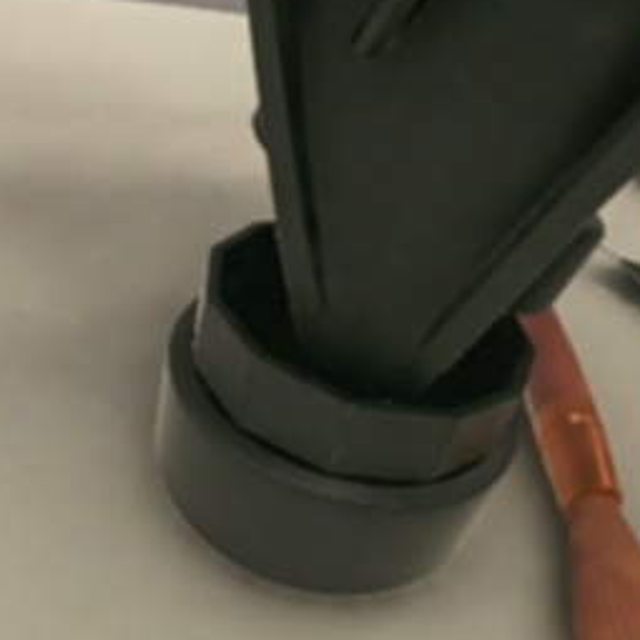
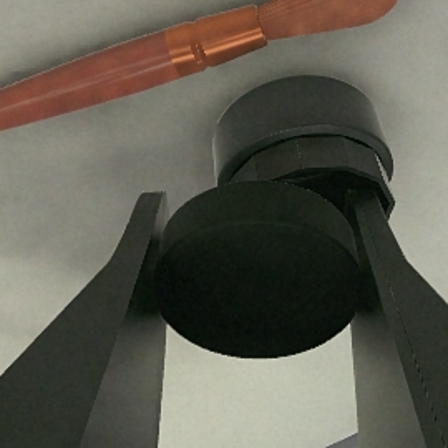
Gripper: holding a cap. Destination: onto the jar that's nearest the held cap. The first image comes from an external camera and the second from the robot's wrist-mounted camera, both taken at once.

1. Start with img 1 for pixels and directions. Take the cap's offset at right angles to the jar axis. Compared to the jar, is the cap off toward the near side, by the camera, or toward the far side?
Toward the far side, 14.8 mm.
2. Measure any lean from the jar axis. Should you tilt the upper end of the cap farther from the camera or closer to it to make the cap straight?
closer
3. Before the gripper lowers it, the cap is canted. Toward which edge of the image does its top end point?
Right
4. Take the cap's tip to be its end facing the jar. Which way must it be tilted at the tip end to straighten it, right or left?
right
